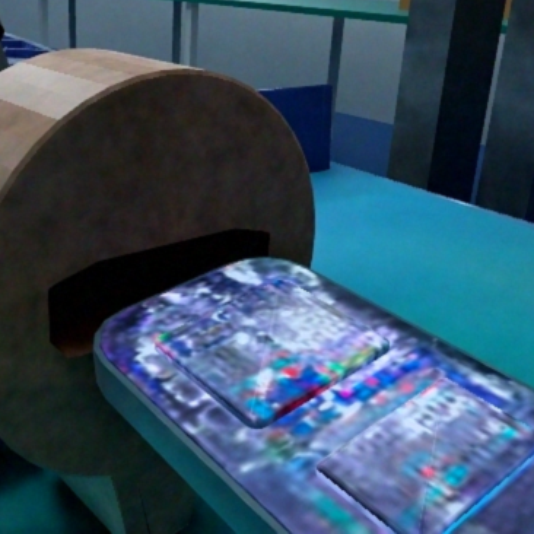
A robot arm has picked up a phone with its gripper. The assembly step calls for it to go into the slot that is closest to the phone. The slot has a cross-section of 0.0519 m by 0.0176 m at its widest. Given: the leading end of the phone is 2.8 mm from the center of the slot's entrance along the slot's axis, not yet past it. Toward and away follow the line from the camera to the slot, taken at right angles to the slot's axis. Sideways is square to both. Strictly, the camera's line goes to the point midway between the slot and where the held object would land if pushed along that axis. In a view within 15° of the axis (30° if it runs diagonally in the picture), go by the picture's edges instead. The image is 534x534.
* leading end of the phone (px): (178, 303)
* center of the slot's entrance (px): (170, 286)
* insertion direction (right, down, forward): [-0.63, -0.30, 0.72]
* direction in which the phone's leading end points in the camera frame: [-0.62, -0.37, 0.69]
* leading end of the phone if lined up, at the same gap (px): (179, 291)
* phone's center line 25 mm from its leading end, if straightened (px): (269, 356)
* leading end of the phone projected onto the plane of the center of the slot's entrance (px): (169, 297)
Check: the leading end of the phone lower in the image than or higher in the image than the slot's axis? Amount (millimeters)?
2.0 mm lower
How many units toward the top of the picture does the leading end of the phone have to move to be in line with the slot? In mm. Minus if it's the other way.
2.0
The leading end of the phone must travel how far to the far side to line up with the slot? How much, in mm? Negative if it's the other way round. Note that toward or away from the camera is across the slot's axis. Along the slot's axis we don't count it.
-1.2
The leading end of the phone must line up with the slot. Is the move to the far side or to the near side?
near side
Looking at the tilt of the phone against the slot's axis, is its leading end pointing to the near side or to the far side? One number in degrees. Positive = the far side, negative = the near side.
-2
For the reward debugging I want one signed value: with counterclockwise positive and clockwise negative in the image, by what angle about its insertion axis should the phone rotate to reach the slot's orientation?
-8°
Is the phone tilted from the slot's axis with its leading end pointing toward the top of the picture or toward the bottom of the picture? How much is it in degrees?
4° up
